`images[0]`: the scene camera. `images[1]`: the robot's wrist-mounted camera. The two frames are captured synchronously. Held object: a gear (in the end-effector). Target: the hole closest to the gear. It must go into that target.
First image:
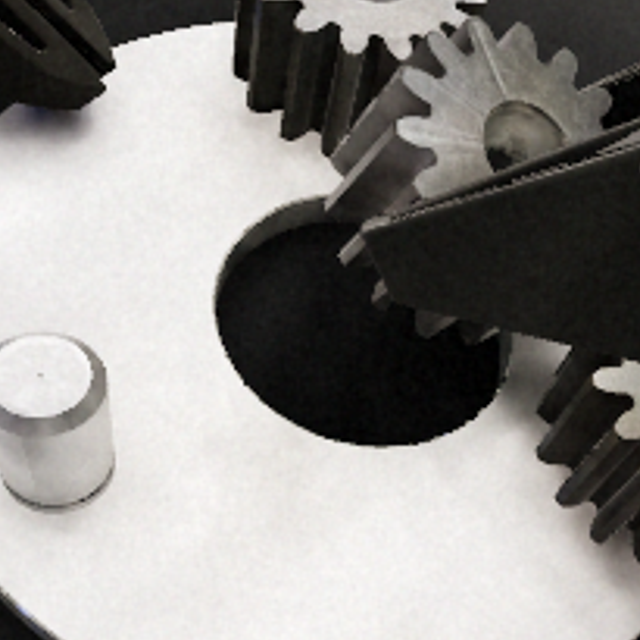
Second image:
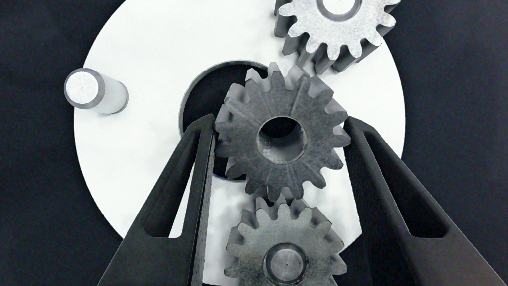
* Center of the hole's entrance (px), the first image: (370, 311)
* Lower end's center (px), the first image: (445, 222)
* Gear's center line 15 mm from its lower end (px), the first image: (490, 183)
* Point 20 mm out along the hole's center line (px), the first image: (394, 238)
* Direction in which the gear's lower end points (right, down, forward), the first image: [-0.53, 0.24, 0.81]
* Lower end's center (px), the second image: (277, 118)
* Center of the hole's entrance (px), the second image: (239, 121)
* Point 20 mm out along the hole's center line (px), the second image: (236, 117)
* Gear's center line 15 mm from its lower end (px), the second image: (279, 130)
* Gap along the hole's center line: 12.7 mm
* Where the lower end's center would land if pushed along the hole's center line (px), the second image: (275, 120)
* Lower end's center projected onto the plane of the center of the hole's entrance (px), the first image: (427, 267)

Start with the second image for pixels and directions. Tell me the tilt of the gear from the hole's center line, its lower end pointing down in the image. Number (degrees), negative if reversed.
-18

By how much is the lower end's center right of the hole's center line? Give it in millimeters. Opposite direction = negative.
14.8

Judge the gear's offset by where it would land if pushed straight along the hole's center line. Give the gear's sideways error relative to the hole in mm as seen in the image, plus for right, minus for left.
+14.8 mm

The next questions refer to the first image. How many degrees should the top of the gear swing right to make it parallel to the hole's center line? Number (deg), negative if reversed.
-16

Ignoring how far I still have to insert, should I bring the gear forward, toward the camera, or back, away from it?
I should bring it forward.

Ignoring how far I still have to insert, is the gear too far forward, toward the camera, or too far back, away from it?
It's too far back.

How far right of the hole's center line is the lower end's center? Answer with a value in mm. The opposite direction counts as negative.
6.6

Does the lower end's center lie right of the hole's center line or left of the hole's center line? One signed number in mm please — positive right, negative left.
6.6
